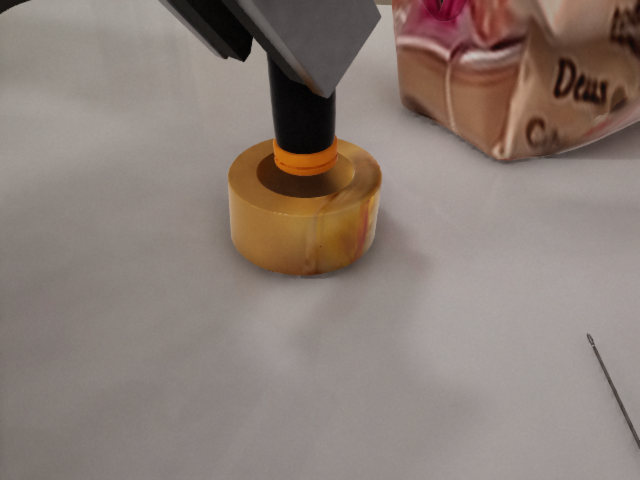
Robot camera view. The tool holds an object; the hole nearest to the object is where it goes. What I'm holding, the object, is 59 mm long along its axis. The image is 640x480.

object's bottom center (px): [306, 159]
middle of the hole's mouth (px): [305, 170]
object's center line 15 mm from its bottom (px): [303, 109]
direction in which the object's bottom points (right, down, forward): [0.02, 0.76, 0.64]
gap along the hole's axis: 3.8 mm
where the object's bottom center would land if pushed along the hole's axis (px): [305, 171]

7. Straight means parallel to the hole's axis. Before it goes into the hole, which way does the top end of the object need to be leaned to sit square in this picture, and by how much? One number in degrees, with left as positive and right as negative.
-4°

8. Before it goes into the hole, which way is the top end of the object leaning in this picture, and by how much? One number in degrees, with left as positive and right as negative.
4°

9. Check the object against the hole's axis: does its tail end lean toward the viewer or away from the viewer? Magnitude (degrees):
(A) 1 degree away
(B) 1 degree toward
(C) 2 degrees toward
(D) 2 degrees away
C
